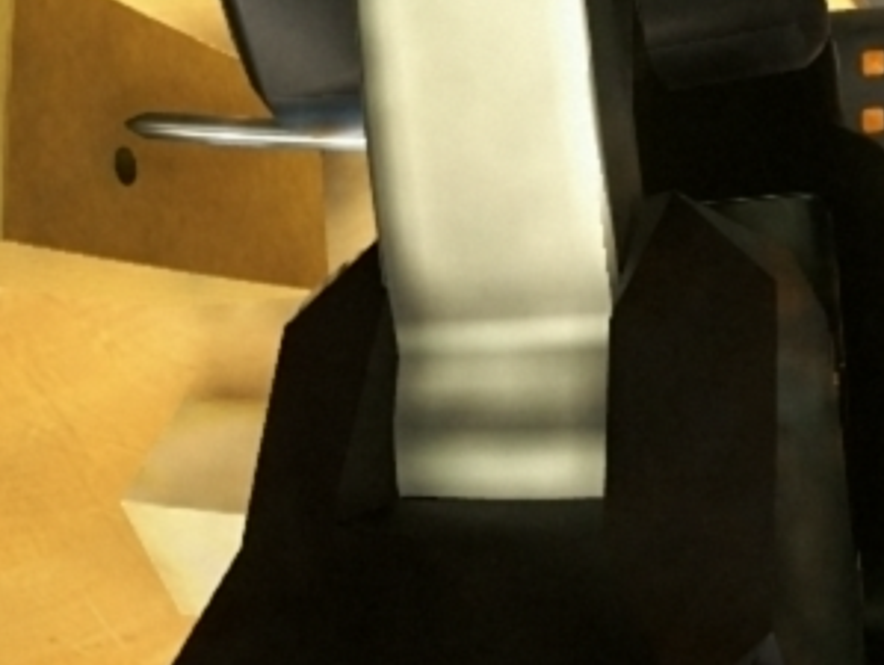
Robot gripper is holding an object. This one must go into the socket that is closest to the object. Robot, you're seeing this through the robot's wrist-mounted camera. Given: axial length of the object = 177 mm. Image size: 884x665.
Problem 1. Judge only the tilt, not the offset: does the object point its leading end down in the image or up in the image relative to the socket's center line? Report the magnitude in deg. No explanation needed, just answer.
8.5° up
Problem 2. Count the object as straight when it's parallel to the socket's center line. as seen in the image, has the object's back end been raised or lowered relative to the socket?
it's been lowered.
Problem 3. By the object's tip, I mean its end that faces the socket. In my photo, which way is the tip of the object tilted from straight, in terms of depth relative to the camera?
Away from the camera
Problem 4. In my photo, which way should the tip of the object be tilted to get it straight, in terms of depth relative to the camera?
Toward the camera
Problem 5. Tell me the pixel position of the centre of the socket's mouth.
[125, 166]
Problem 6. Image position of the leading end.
[128, 124]
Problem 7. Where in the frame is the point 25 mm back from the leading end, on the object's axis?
[246, 127]
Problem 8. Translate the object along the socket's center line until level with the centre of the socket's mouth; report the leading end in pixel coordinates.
[120, 125]
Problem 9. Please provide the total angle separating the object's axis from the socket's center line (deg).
10.9
